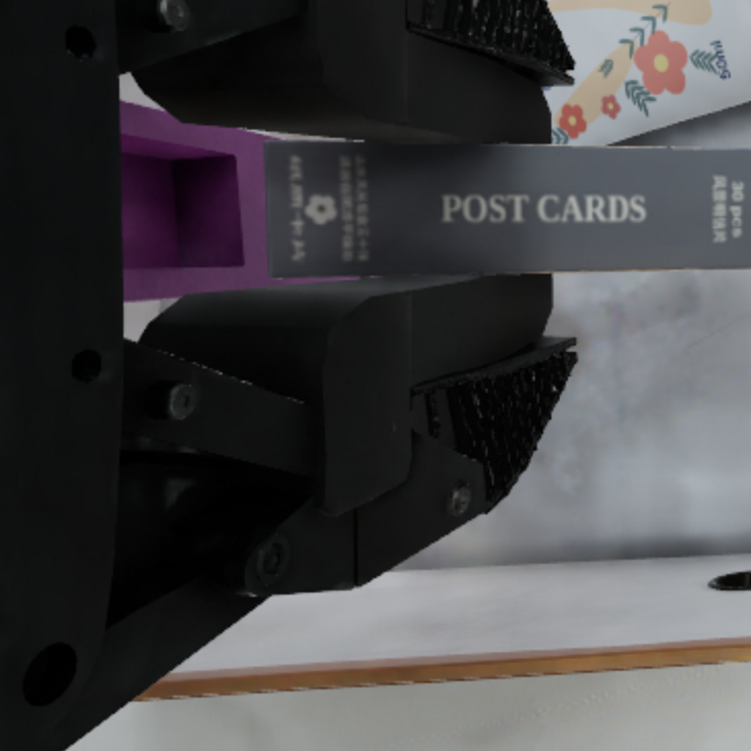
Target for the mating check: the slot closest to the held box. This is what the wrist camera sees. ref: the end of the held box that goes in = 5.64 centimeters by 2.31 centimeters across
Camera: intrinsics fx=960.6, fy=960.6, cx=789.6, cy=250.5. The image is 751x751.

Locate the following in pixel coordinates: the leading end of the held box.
(291, 209)
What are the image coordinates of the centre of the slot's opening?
(156, 203)
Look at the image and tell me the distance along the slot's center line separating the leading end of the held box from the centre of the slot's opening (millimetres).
24.9 mm
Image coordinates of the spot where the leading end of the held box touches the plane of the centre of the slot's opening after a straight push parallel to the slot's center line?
(160, 219)
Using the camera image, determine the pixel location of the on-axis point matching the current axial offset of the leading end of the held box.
(288, 193)
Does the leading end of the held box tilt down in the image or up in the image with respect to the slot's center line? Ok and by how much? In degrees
up, 5°
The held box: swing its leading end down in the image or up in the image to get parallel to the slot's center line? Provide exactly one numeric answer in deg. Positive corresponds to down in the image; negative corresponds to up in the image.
5
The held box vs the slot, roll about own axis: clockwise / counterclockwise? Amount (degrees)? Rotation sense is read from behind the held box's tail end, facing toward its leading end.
counterclockwise, 3°
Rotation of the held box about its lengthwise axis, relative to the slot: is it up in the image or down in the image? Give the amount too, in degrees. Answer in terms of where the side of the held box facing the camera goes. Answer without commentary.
down, 3°
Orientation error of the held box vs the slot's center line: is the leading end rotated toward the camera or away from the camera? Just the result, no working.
toward
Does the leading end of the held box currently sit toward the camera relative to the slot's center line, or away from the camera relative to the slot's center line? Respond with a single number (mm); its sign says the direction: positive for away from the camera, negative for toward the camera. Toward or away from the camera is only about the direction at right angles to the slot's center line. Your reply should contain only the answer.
0.5
